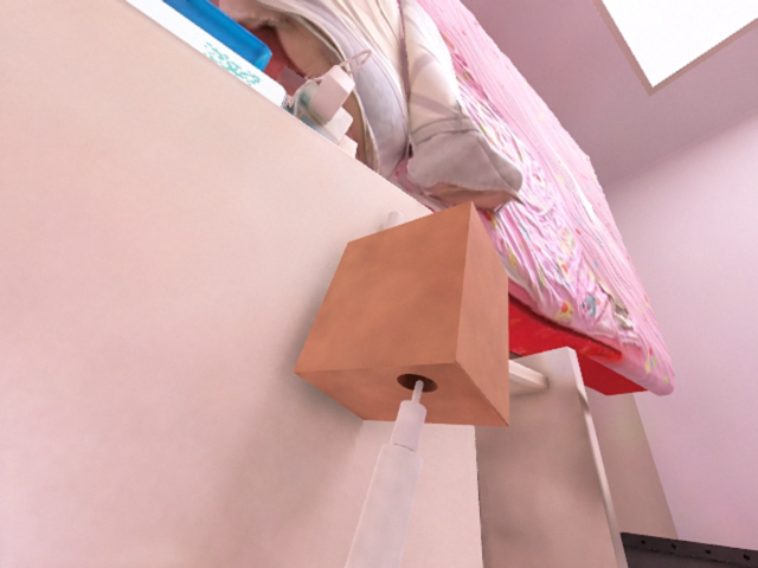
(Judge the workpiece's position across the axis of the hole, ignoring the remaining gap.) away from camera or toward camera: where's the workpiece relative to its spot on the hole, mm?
toward camera, 4.9 mm
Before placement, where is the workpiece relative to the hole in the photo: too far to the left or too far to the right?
It's too far to the right.
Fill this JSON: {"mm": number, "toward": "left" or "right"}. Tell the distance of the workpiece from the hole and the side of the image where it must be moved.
{"mm": 0.7, "toward": "left"}
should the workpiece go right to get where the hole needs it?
no
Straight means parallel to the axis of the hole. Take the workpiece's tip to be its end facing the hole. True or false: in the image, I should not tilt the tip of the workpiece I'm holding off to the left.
False
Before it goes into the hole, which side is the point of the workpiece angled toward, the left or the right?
It's angled toward the right.
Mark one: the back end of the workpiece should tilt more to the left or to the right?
right
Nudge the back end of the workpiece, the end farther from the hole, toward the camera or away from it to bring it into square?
Away from it
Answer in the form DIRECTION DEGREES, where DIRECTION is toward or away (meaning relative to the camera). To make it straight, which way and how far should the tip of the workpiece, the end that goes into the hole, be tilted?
toward 4.7
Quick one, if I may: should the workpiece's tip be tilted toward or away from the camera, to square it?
Toward
